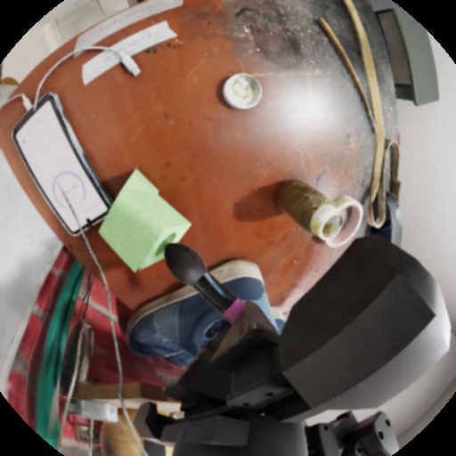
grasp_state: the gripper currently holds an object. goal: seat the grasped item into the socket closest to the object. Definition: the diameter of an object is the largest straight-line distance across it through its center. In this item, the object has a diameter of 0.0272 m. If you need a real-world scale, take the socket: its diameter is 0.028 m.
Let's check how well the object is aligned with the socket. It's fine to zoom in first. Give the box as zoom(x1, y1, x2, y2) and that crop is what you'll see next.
zoom(140, 200, 300, 360)
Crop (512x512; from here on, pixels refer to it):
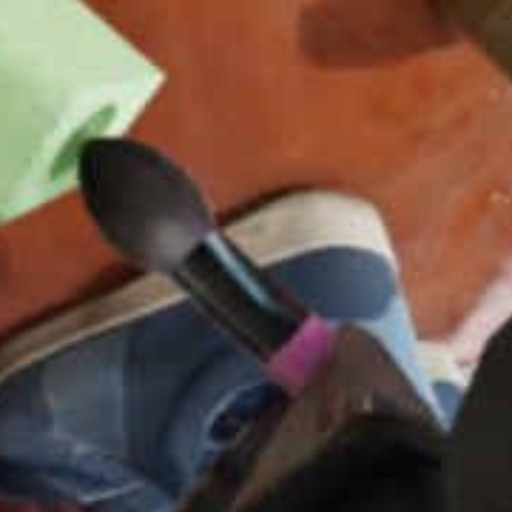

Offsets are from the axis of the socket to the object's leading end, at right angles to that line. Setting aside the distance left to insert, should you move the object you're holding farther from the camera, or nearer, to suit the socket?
Farther

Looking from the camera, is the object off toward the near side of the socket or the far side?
Near side

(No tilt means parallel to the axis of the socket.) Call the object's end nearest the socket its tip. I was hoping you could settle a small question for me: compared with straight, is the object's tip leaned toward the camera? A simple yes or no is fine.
No

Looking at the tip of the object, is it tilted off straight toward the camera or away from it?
Away

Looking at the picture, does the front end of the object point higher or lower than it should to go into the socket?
higher

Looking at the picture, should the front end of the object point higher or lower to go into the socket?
lower
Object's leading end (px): (87, 144)
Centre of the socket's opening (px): (82, 142)
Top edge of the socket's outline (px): (116, 104)
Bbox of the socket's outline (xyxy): [47, 103, 116, 180]
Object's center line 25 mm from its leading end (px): (152, 212)
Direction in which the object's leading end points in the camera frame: [-0.74, -0.64, 0.21]
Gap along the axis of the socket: 4 mm
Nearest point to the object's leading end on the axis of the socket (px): (92, 151)
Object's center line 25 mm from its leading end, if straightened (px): (159, 209)
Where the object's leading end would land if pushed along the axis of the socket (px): (76, 134)
